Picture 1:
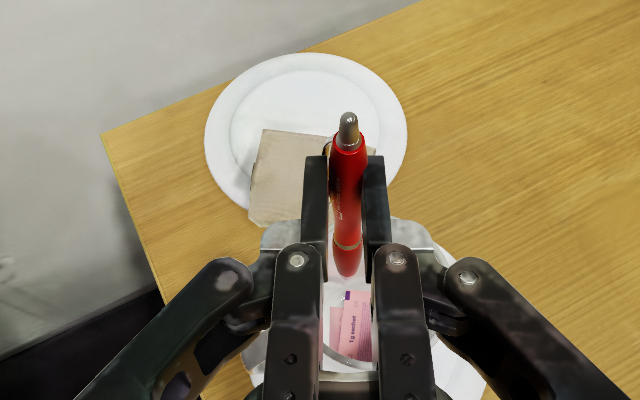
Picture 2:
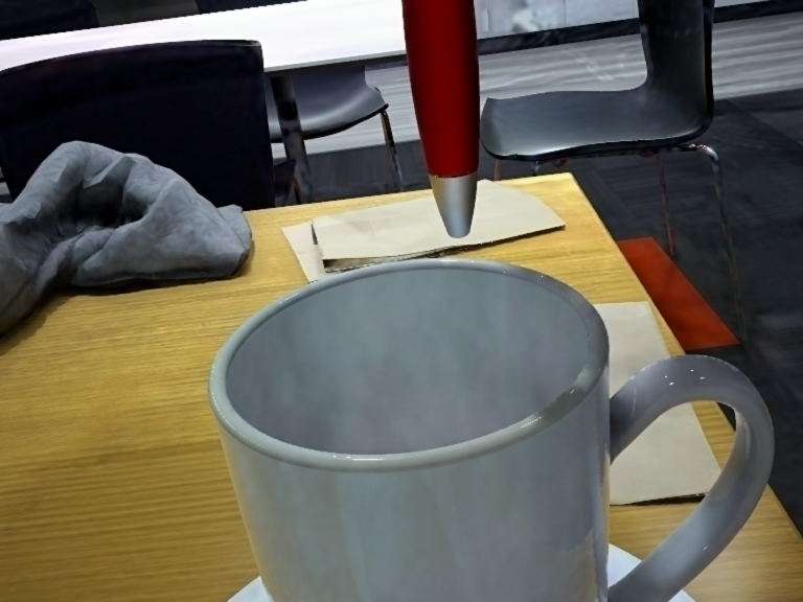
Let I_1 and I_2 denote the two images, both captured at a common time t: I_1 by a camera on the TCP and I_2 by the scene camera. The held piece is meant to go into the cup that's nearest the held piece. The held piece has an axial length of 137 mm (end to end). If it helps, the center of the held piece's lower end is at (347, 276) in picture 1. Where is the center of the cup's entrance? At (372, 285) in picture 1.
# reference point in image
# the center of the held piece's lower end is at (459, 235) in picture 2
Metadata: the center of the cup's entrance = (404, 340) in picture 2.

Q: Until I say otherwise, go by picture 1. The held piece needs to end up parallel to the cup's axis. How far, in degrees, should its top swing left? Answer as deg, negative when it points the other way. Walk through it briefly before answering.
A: Lower end at (347, 276)
50 mm back along its center line: (347, 238)
If it were straight, that would be at (348, 239)
The difference has a component of 1.1 px left
At about 2.36 px/mm, that's 1.1 / 2.36 = 0.5 mm
Its top leans asin(0.5 / 50) = 1° that way, so its lower end points right
=> -1

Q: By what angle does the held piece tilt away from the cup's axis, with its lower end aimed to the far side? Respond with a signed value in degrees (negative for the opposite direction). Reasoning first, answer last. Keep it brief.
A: If it were straight, the held piece would be seen about 18° from end-on
It's seen about 19° from end-on
Its top leans 19 - 18 = 1° to the far side, so its lower end points to the near side
=> -1

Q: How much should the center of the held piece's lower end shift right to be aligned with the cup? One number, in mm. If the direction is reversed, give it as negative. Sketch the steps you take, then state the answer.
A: Lower end at (347, 276), cup at (372, 285)
Gap along the axis ≈ 25.8 mm
Pushed straight in, it lands at (346, 291)
Its miss has a component of 25.3 px left
Scale that way ≈ 1.82 px/mm
Offset = 25.3 / 1.82 = 13.9 mm
=> 13.9

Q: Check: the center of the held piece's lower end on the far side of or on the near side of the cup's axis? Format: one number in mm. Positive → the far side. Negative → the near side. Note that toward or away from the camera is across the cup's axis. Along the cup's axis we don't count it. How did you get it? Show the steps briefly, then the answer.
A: Picture 1: lower end at (347, 276), cup at (372, 285)
Picture 2: lower end at (459, 235), cup at (404, 340)
Let g be the gap along the axis, d the offset away from picture 1's camera, and s the offset to the right in picture 1
s ≈ -13.9 mm
In picture 1 it looks 1.8 mm out along the axis: 0.3 g + 0.95 d + 0.07 s = 1.8
In picture 2 it looks 20.4 mm out along the axis: 0.87 g - 0.39 d + 0.3 s = 20.4
Solving: g = 25.9 mm, d = -5.3 mm
=> -5.3
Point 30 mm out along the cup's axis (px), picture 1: (376, 267)
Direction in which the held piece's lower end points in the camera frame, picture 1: [0.04, 0.46, 0.89]
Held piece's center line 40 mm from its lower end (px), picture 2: (441, 40)
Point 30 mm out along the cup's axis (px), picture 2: (387, 218)
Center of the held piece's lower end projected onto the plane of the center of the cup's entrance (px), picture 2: (469, 341)

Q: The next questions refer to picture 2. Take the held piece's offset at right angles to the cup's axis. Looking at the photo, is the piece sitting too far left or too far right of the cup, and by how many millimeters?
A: Too far right, 14.4 mm

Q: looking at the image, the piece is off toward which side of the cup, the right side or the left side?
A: the right side
